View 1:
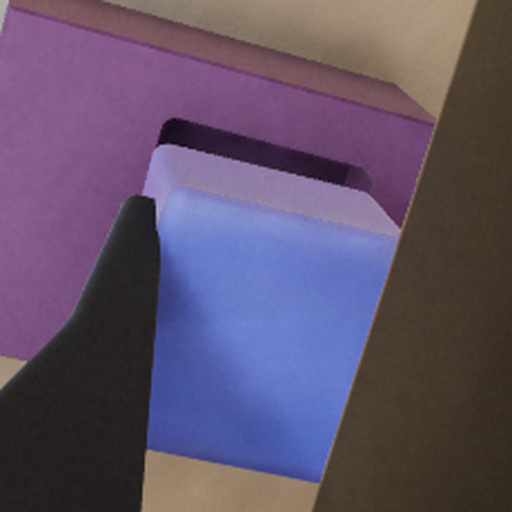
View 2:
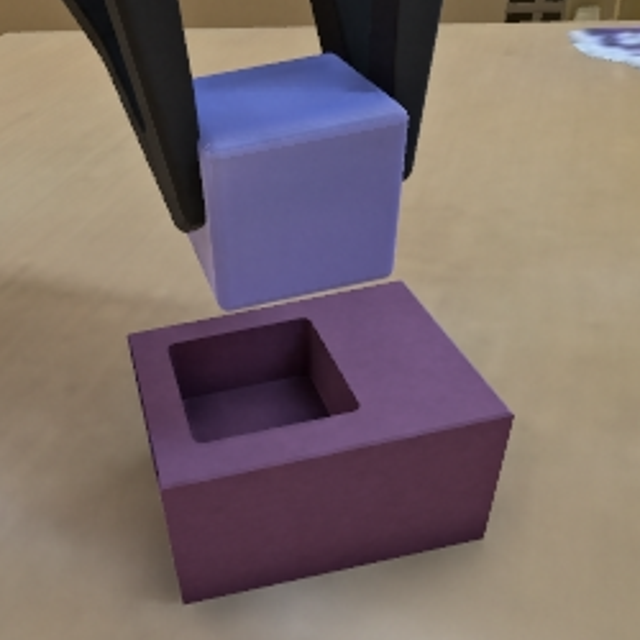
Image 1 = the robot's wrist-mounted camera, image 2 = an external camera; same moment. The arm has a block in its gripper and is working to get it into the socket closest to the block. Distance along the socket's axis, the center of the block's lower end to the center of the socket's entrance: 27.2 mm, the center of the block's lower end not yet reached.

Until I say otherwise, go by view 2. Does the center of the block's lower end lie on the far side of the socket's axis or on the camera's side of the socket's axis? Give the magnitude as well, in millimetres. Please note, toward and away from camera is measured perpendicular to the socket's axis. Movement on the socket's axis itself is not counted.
Camera's side, 2.5 mm
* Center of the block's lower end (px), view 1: (234, 278)
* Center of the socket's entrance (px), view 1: (239, 252)
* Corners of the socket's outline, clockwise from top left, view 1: (165, 114), (376, 171), (308, 379), (104, 331)
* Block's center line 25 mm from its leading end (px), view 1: (260, 343)
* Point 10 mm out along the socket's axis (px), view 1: (247, 273)
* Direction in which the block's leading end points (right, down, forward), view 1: [-0.13, -0.30, 0.94]
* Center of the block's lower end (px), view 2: (281, 254)
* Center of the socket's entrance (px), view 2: (256, 374)
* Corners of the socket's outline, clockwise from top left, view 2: (166, 344), (308, 316), (363, 409), (194, 445)
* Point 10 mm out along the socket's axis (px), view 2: (253, 332)
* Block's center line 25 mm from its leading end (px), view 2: (277, 101)
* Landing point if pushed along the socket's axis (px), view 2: (285, 380)
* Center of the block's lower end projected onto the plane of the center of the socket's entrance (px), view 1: (214, 220)
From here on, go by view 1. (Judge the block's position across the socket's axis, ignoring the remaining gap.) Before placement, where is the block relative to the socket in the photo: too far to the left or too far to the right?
It's too far to the left.
